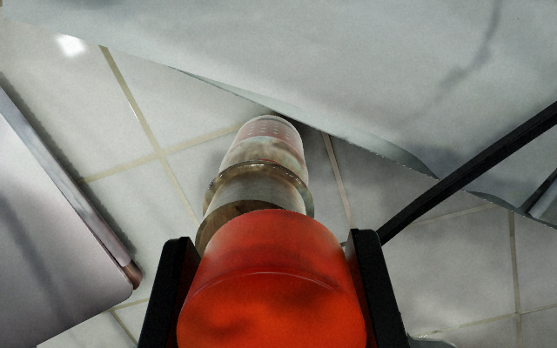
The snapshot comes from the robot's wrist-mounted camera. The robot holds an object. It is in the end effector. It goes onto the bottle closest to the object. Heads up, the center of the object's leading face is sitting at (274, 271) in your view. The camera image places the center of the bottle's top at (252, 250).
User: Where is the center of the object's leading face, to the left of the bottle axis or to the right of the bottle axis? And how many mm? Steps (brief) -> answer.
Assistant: Leading end at (274, 271), bottle at (252, 250)
Gap along the axis ≈ 9.1 mm
Pushed straight on, it lands at (275, 251)
Its miss has a component of 22.7 px to the right
Scale that way ≈ 3.06 px/mm
Offset = 22.7 / 3.06 = 7.4 mm
So: 7.4 mm right
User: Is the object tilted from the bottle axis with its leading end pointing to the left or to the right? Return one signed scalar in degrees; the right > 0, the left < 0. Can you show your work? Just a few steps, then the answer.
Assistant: Leading end at (274, 271)
20 mm back along its center line: (271, 328)
If it were straight, that would be at (272, 329)
The difference has a component of 0.4 px to the left
At about 4.22 px/mm, that's 0.4 / 4.22 = 0.1 mm
Its rear end leans asin(0.1 / 20) = 0° that way
So: 0
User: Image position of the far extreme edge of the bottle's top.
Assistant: (249, 295)
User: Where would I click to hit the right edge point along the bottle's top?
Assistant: (310, 256)
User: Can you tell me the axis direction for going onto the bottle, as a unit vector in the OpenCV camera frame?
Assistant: [0.02, -0.39, 0.92]
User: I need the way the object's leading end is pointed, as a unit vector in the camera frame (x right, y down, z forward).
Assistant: [0.02, -0.38, 0.92]
